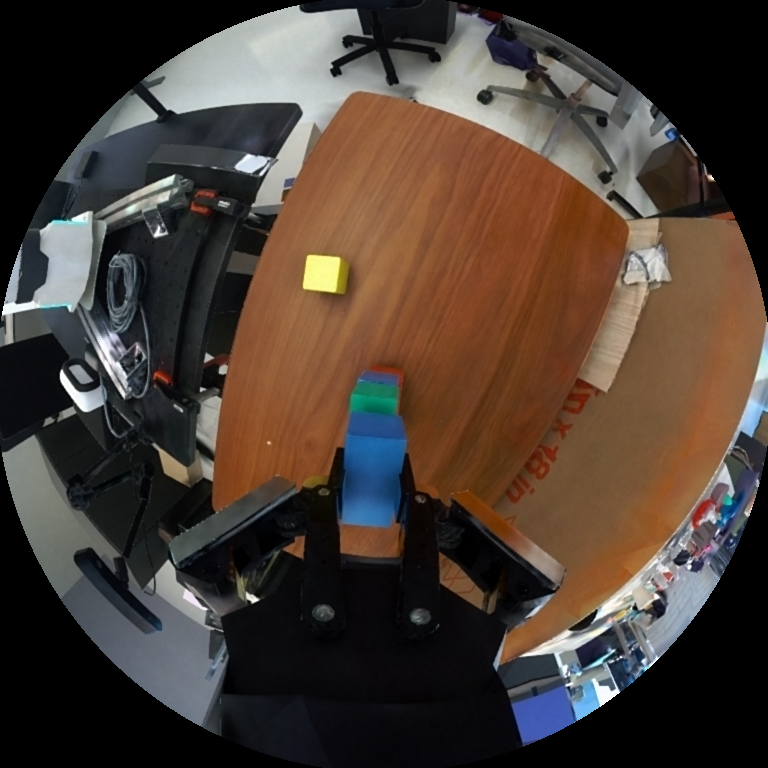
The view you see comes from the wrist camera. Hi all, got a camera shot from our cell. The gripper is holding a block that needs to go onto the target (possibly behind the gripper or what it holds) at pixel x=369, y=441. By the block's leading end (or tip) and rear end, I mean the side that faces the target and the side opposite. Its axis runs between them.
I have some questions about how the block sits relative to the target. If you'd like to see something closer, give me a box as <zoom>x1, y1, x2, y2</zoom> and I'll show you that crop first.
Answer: <zoom>300, 340, 490, 530</zoom>
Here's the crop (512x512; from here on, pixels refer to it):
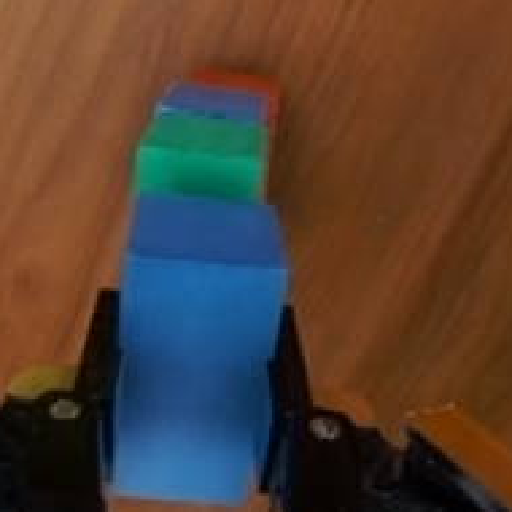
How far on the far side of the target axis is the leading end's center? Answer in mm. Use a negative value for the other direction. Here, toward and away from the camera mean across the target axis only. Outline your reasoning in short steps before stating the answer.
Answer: Leading end at (191, 316), target at (187, 272)
Gap along the axis ≈ 8.9 mm
Pushed straight on, it lands at (196, 297)
Its miss has a component of 21.0 px to the far side
Scale that way ≈ 3.66 px/mm
Offset = 21.0 / 3.66 = 5.7 mm
Answer: 5.7
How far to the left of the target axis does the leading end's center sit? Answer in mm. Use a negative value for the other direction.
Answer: -3.7
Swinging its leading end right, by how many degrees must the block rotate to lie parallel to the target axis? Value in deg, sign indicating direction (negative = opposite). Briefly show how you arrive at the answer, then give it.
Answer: Leading end at (191, 316)
20 mm back along its center line: (189, 370)
If it were straight, that would be at (177, 367)
The difference has a component of 12.6 px right
At about 4.98 px/mm, that's 12.6 / 4.98 = 2.5 mm
Its rear end leans asin(2.5 / 20) = 7° that way, so its leading end points left
Answer: 7
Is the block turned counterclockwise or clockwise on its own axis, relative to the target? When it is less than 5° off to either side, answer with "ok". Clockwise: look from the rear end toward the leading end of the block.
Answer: ok
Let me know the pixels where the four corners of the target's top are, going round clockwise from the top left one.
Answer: (134, 143), (265, 160), (235, 383), (122, 365)
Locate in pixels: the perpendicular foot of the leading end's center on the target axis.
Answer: (181, 291)
